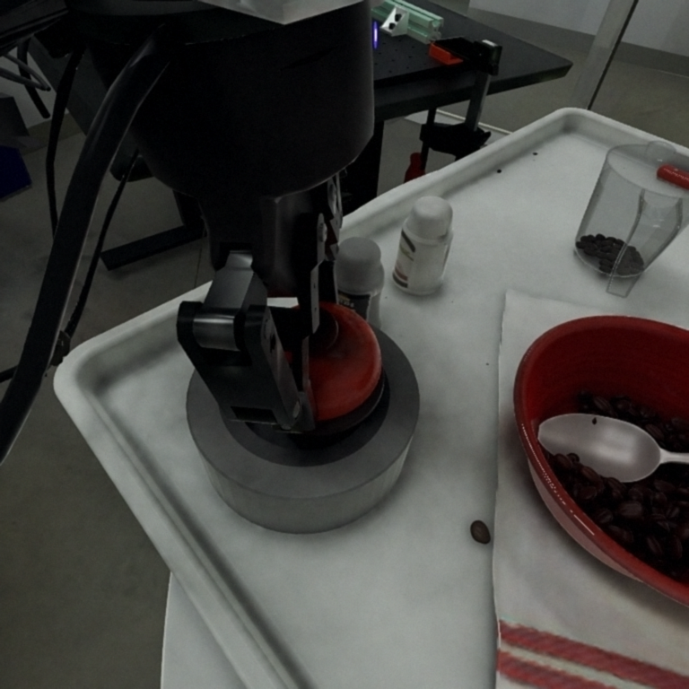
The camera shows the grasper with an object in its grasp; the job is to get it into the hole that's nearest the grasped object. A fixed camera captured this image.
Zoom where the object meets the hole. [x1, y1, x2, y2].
[200, 190, 520, 510]
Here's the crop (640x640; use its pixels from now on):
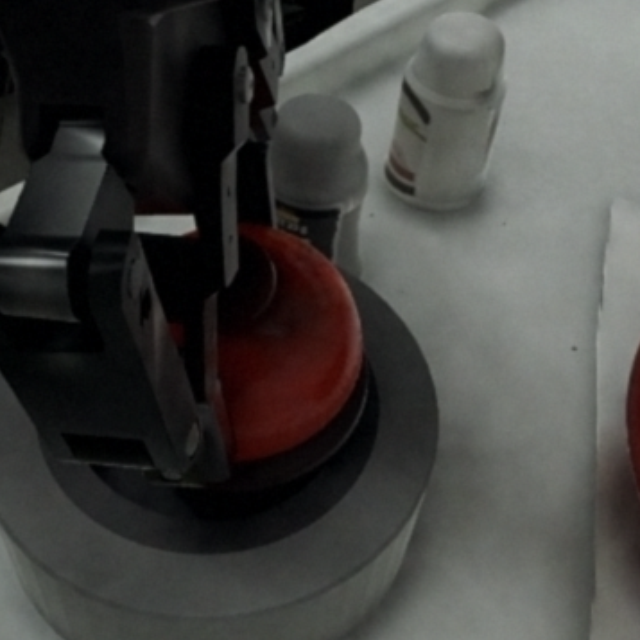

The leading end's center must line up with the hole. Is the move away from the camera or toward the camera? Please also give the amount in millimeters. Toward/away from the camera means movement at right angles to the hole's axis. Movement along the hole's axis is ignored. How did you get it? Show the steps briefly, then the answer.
Leading end at (235, 375), hole at (210, 395)
Gap along the axis ≈ 3.6 mm
Pushed straight in, it lands at (235, 382)
Its miss has a component of 12.5 px away from the camera
Scale that way ≈ 2.98 px/mm
Offset = 12.5 / 2.98 = 4.2 mm
Final answer: toward, 4.2 mm

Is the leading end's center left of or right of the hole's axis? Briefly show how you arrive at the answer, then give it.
Leading end at (235, 375), hole at (210, 395)
Gap along the axis ≈ 3.6 mm
Pushed straight in, it lands at (235, 382)
Its miss has a component of 25.1 px right
Scale that way ≈ 3.65 px/mm
Offset = 25.1 / 3.65 = 6.9 mm
Final answer: right

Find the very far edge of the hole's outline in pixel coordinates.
(211, 292)

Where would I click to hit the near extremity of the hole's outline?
(208, 520)

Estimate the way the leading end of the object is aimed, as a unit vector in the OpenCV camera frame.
[-0.01, 0.64, 0.77]

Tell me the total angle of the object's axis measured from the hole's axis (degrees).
3°
